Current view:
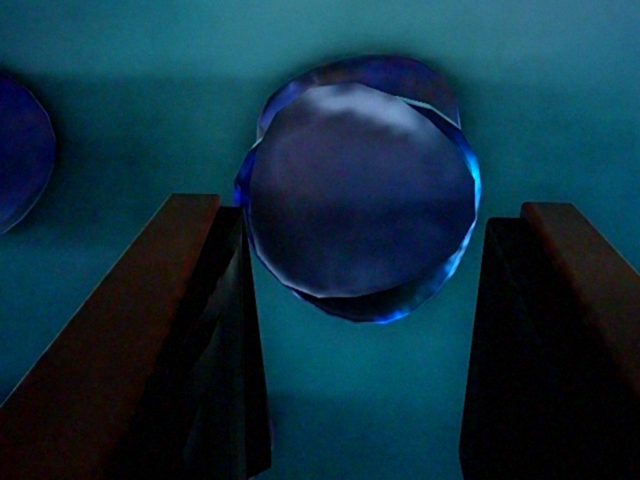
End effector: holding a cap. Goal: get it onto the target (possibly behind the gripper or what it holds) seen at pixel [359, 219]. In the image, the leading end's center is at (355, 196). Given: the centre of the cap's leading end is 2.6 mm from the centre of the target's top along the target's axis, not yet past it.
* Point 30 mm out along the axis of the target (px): (355, 435)
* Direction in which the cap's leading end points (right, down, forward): [0.03, -0.43, 0.90]
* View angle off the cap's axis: 21.9 degrees
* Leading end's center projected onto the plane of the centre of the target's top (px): (356, 185)
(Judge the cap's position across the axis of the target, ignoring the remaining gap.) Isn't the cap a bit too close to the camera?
Yes
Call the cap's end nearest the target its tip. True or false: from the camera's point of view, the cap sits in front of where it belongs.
True
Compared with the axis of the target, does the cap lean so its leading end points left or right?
Left
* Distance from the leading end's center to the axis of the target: 0.003 m
